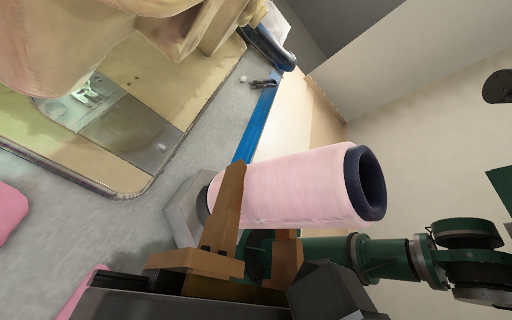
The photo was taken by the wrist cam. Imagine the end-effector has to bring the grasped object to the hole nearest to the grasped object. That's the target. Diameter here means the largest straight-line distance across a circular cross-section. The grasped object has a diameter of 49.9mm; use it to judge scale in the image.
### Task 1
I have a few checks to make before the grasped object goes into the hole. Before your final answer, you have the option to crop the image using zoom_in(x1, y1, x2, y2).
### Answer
zoom_in(200, 10, 470, 280)
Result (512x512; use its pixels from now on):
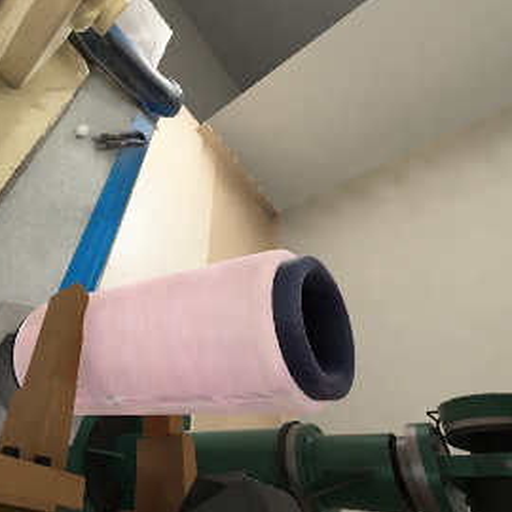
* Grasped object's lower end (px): (56, 356)
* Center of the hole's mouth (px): (38, 372)
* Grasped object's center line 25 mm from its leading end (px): (88, 352)
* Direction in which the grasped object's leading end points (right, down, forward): [-0.63, 0.21, 0.74]
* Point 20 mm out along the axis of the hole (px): (60, 365)
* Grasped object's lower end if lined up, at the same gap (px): (66, 364)
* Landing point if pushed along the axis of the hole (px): (30, 365)
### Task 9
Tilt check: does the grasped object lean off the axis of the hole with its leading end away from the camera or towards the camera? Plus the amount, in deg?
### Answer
3.9° away
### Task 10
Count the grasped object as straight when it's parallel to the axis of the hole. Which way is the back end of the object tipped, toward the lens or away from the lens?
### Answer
Toward the lens
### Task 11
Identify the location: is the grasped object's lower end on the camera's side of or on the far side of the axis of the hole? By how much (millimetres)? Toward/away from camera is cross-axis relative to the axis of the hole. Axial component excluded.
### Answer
3.9 mm to the camera's side
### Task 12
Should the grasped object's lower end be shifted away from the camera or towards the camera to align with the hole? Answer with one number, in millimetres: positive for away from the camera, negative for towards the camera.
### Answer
+3.9
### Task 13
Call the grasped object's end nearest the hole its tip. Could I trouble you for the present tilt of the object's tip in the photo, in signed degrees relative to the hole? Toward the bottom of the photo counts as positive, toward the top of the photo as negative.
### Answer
-5.9°
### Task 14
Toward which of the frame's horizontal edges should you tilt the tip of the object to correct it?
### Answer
Toward the bottom edge
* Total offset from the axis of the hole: 6.1 mm
